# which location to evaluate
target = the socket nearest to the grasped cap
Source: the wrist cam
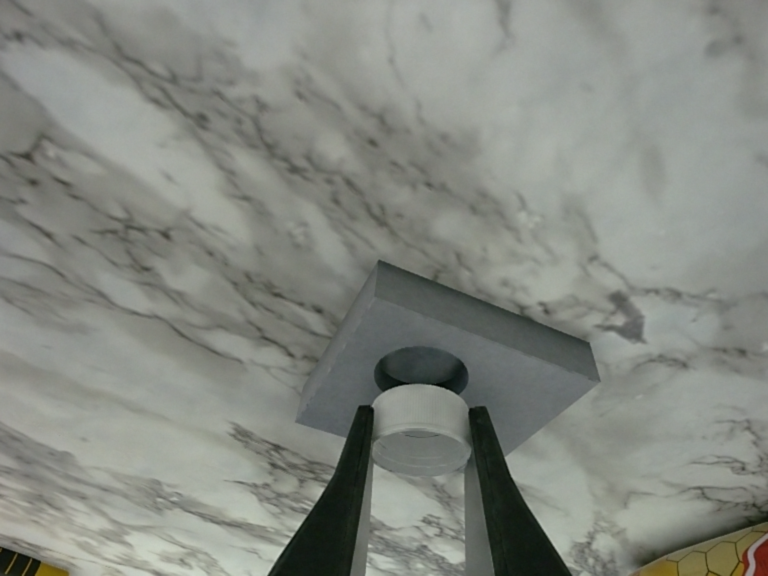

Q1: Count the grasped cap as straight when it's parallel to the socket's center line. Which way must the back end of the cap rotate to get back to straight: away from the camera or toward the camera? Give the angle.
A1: Toward the camera, 4°
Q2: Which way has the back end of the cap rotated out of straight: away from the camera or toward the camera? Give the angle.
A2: Away from the camera, 4°
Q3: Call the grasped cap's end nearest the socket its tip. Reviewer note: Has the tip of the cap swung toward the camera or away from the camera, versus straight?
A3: The tip has swung 4° toward the camera.
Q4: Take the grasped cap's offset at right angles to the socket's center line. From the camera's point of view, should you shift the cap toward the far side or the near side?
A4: The far side
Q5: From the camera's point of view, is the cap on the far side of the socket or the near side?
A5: The near side
